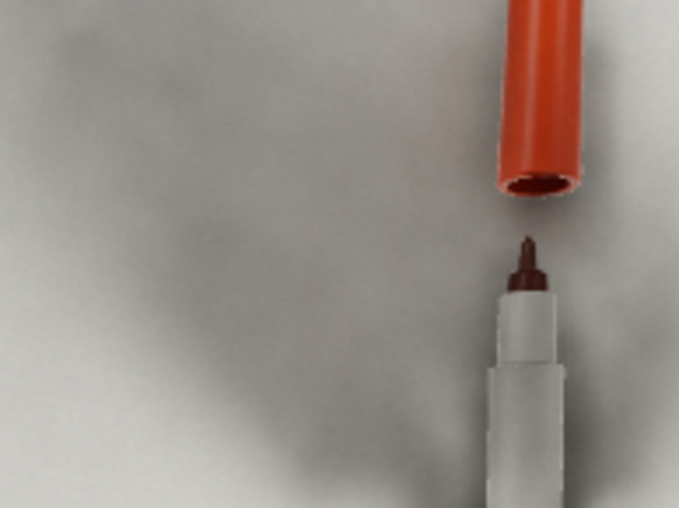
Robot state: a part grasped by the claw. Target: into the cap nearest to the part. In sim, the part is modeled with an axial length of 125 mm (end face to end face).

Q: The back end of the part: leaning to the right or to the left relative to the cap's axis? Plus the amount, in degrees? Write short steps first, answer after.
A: Leading end at (528, 233)
50 mm back along its center line: (524, 485)
If it were straight, that would be at (519, 484)
The difference has a component of 5.4 px to the right
At about 4.86 px/mm, that's 5.4 / 4.86 = 1.1 mm
Its back end leans asin(1.1 / 50) = 1° that way, so its leading end points to the left
Final answer: 1° right
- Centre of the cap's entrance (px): (538, 186)
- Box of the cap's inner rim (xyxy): [507, 176, 569, 194]
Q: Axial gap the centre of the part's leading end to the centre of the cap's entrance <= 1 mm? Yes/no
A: No
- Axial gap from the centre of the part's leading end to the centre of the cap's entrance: 8.8 mm
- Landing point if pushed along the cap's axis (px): (529, 186)
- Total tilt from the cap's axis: 3°
